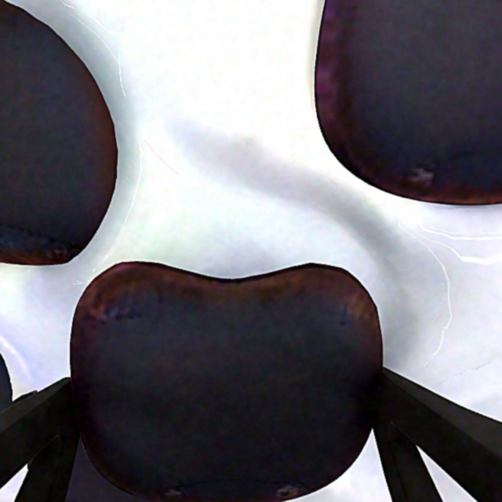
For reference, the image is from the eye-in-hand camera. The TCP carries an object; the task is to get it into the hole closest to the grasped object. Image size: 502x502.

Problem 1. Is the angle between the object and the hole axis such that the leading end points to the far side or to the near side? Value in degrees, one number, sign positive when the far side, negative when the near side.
4.7
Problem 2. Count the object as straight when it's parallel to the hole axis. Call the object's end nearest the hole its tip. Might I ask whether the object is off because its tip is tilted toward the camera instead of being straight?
No
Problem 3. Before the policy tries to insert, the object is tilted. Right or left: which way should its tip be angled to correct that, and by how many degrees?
Right, 9.8 degrees
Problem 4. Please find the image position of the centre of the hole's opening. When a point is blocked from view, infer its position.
(282, 331)
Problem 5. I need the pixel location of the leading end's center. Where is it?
(225, 387)
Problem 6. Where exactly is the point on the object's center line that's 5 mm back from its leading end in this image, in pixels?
(225, 401)
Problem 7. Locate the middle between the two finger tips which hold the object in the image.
(227, 391)
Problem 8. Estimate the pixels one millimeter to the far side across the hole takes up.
2.7
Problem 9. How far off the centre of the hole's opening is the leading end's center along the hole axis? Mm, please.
26.4 mm
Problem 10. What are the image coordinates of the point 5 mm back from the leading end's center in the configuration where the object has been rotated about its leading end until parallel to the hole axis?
(222, 401)
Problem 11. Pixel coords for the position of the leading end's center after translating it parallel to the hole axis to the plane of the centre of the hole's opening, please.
(241, 327)
